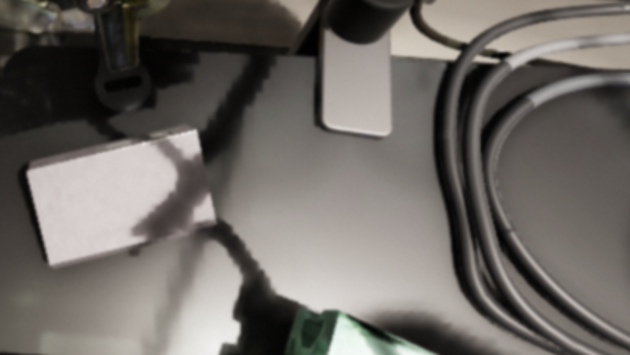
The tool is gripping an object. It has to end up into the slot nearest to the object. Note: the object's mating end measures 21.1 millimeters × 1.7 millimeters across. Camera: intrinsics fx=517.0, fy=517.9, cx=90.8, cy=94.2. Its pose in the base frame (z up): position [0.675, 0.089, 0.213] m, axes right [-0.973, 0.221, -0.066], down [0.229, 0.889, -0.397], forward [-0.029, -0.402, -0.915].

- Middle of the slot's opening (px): (136, 140)
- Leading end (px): (128, 111)
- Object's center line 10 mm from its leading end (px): (123, 85)
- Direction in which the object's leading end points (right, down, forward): [0.21, 0.97, 0.12]
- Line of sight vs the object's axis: 80.7°
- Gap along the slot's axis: 1.12 cm
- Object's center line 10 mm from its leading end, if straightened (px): (122, 85)
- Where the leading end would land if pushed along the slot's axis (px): (134, 139)

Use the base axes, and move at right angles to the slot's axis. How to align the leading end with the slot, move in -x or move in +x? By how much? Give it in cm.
-x, 0.04 cm

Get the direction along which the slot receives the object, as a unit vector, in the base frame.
[0.00, 0.87, -0.49]

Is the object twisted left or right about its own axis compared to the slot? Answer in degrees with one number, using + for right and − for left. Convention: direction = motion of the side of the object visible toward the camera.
-8.5

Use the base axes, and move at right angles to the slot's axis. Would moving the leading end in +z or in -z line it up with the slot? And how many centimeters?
Unclear from this view: probably between 0.70 cm -z and 0.60 cm +z. A closer look or another angle would help.

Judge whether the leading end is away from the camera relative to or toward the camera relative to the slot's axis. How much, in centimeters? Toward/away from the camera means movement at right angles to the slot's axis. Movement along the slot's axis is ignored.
Unclear from this view: probably between 0.80 cm toward and 0.40 cm away. I'd look again from closer, or from another side.

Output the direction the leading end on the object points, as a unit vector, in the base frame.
[0.01, 0.86, -0.50]
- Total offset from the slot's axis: 0.24 cm
